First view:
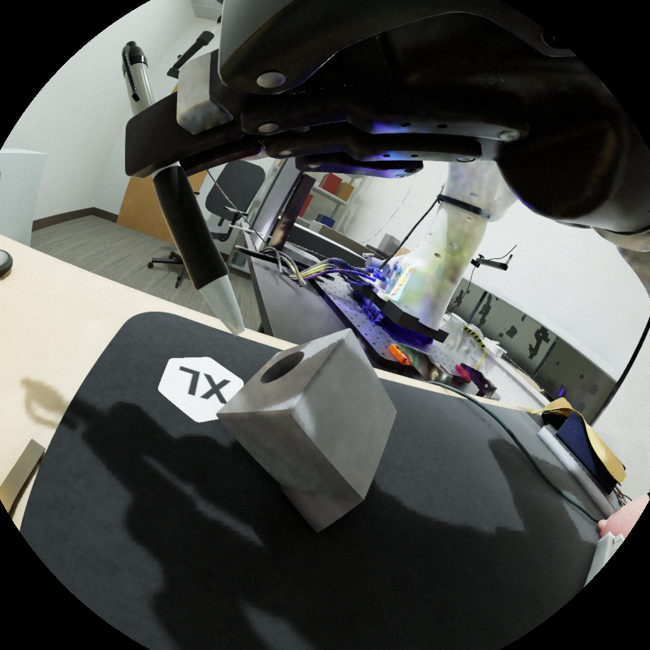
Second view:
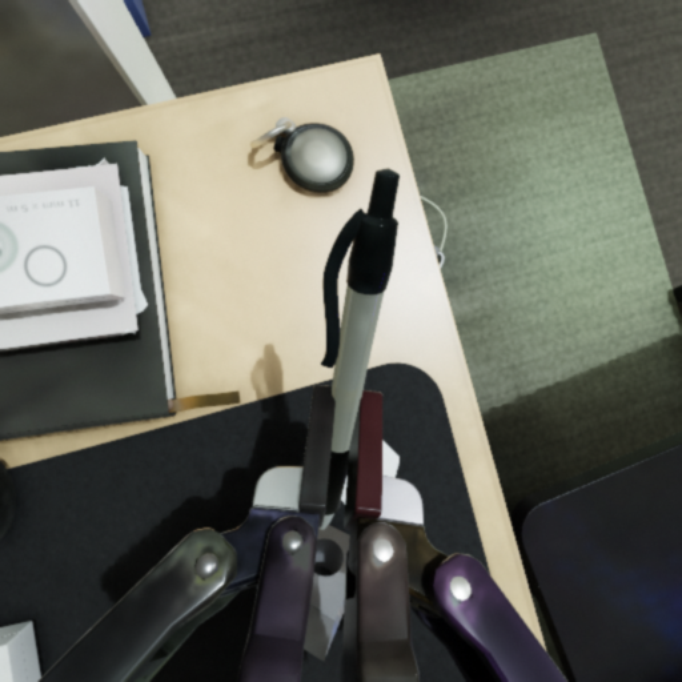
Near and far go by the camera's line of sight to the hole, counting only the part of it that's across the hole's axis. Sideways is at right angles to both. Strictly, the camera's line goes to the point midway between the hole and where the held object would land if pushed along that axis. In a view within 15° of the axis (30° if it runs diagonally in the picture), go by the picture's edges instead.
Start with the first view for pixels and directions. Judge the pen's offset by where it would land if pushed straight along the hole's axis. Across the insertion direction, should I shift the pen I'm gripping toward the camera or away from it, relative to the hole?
I should shift it away from the camera.
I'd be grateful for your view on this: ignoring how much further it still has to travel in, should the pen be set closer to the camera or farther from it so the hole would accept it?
farther
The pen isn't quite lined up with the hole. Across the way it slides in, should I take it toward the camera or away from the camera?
away
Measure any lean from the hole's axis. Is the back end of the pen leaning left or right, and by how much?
Right, 4°
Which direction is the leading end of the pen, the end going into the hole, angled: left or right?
left
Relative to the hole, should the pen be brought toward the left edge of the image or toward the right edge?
It should be brought toward the right edge.
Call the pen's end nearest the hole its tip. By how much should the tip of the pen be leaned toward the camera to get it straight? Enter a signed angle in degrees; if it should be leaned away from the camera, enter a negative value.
3°
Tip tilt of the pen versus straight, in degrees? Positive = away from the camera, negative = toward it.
+3°
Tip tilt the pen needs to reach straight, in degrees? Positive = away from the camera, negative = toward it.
-3°
